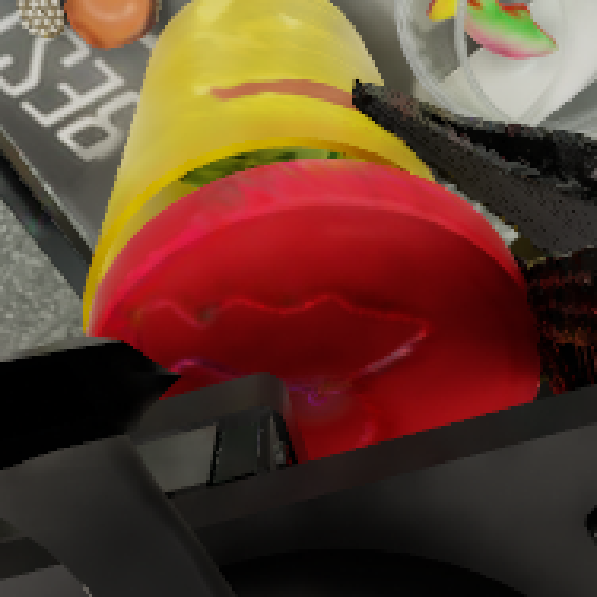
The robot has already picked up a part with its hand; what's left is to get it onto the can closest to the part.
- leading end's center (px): (310, 352)
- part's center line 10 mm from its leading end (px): (315, 387)
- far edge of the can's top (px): (308, 478)
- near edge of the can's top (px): (255, 138)
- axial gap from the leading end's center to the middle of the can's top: 8.6 mm
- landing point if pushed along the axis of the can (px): (306, 329)
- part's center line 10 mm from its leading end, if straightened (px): (315, 382)

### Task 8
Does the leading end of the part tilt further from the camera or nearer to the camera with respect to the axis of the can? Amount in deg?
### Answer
nearer, 7.6°

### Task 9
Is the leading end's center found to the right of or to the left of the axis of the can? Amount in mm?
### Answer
right, 4.3 mm

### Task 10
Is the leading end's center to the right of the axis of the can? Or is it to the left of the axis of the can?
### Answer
right
